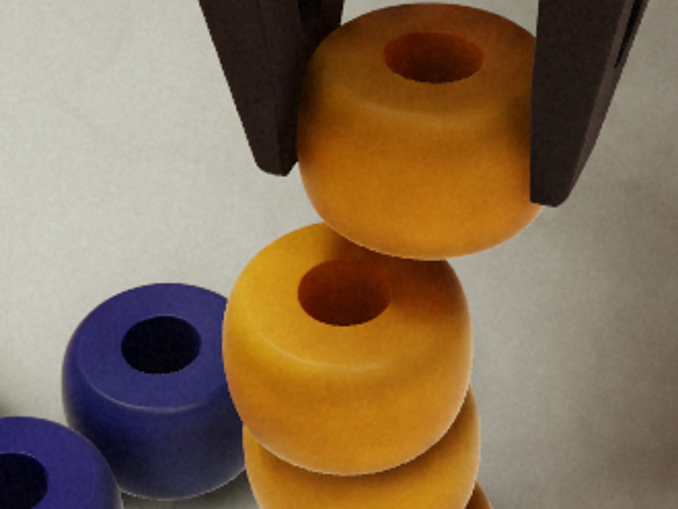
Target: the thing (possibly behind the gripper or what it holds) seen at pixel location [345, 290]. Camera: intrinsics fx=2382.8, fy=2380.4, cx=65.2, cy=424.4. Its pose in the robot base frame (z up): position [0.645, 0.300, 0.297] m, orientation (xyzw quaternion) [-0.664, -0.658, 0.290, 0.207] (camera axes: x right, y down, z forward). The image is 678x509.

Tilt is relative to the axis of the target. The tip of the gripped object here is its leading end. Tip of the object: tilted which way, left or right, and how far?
3° to the left
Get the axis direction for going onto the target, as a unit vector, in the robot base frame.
[0.00, 0.00, -1.00]
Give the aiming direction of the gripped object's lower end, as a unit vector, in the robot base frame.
[0.16, -0.07, -0.99]
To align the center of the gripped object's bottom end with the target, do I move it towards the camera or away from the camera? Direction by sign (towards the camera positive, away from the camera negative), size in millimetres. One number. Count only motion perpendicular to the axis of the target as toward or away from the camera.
5.6
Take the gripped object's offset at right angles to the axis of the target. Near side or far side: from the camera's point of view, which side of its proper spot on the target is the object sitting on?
Far side
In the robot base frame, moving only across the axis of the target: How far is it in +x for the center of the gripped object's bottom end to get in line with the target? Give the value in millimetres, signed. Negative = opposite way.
5.3
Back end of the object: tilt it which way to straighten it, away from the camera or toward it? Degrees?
Toward the camera, 9°
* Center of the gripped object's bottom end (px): (424, 199)
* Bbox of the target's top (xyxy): [235, 213, 458, 372]
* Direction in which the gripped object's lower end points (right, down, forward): [0.04, 0.77, 0.64]
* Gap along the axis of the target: 8.4 mm
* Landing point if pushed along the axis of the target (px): (424, 253)
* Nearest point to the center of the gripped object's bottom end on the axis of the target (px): (343, 237)
